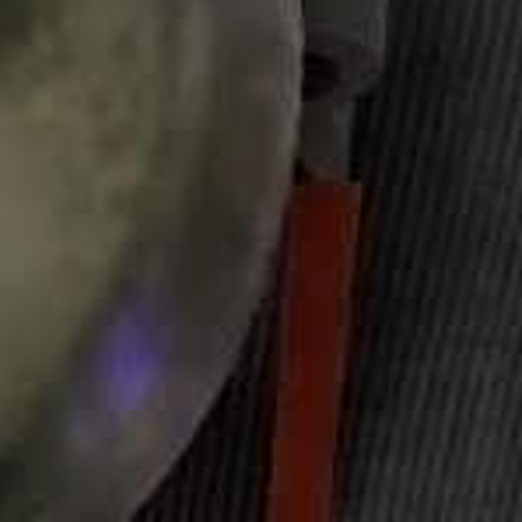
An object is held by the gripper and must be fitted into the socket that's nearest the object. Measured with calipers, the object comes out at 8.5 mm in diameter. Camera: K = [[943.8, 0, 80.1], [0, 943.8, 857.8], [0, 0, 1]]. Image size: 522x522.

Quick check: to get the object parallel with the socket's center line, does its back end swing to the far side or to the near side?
near side
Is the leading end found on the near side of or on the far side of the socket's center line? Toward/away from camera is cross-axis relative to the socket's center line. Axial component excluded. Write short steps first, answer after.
Leading end at (326, 188), socket at (285, 80)
Gap along the axis ≈ 11.4 mm
Pushed straight in, it lands at (333, 82)
Its miss has a component of 7.1 px to the far side
Scale that way ≈ 3.68 px/mm
Offset = 7.1 / 3.68 = 1.9 mm
Answer: far side
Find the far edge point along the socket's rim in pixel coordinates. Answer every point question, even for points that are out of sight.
(285, 105)
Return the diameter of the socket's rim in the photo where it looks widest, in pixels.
115
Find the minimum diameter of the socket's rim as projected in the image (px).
52
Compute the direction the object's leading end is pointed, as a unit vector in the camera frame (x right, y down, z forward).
[0.00, -0.91, -0.41]
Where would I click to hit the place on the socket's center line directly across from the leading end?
(279, 187)
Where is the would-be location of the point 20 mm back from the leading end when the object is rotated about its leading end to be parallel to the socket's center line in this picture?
(315, 359)
